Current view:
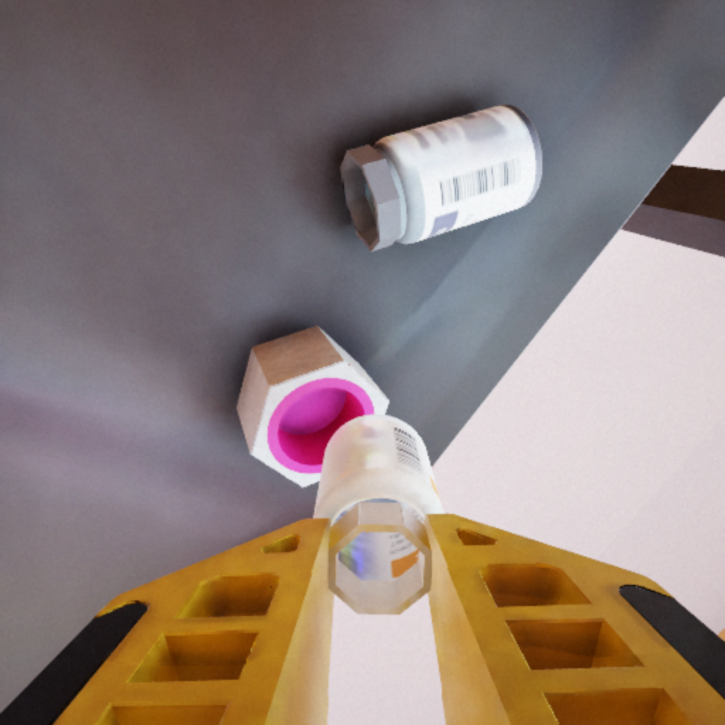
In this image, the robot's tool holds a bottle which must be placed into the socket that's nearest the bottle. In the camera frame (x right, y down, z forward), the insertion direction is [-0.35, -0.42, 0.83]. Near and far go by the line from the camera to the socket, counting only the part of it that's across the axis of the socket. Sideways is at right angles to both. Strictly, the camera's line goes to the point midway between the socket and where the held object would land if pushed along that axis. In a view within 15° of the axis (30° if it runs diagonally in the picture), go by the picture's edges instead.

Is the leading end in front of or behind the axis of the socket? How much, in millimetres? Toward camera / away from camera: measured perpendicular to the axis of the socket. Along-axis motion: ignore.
5.9 mm in front
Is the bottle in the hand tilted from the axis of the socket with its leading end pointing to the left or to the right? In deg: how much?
14° right
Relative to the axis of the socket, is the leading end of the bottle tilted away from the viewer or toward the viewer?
away
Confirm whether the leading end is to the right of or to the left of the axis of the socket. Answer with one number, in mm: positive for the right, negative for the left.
+7.7
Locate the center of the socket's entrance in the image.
(322, 427)
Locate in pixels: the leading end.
(375, 461)
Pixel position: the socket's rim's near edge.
(302, 395)
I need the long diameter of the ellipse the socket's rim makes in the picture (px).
92
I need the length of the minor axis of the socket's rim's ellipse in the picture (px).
72
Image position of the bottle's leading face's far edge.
(395, 503)
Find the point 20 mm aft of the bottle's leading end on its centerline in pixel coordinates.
(377, 503)
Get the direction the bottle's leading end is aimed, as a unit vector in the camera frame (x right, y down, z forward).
[0.00, -0.25, 0.97]
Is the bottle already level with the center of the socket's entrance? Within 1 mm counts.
no
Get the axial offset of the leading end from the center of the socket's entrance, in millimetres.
30.8
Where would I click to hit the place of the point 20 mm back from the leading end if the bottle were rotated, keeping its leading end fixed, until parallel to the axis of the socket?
(410, 515)
